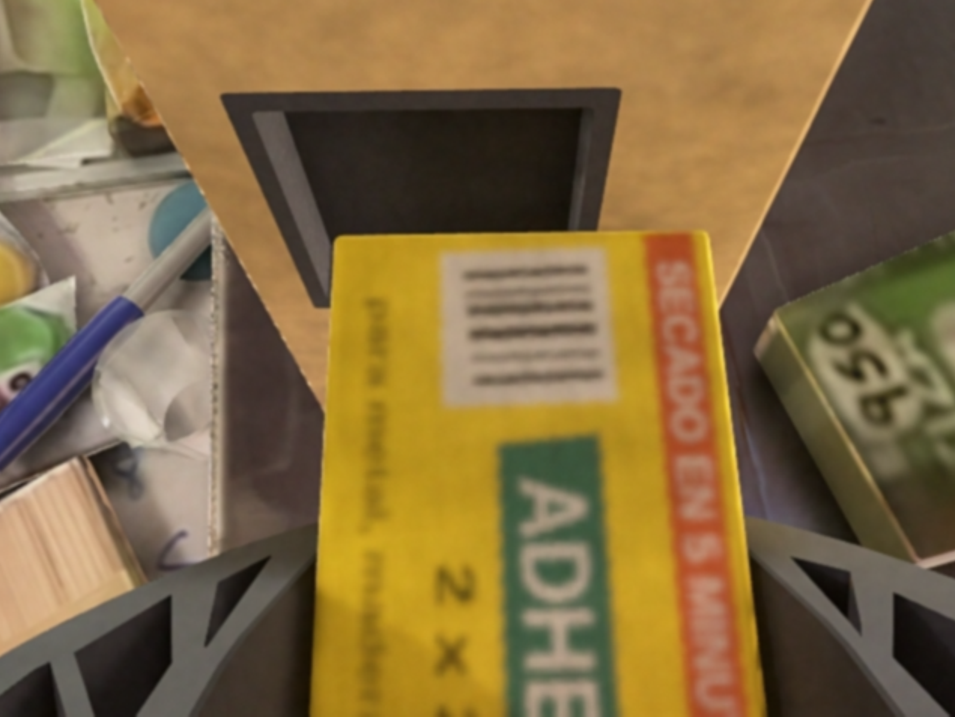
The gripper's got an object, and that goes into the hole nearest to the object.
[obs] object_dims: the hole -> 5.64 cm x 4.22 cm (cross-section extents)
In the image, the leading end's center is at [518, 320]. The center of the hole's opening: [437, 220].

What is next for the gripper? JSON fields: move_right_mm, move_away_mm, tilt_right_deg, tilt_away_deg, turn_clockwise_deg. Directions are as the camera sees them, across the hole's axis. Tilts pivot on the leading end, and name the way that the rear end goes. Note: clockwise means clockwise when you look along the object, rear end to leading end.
{"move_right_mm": -11.5, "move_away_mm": 5.3, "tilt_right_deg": -2, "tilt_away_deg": -1, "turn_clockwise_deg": 0}

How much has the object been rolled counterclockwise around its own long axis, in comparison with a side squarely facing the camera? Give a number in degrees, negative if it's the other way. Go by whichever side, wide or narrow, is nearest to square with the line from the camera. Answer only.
-1
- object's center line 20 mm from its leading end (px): [526, 465]
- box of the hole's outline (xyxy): [250, 107, 595, 299]
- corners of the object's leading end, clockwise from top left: [332, 233], [705, 217], [644, 379], [391, 390]
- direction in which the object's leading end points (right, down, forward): [-0.04, -0.91, 0.41]
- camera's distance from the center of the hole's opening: 14.6 cm
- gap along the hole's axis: 18.4 mm
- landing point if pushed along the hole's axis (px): [516, 202]
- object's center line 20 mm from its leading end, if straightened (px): [521, 465]
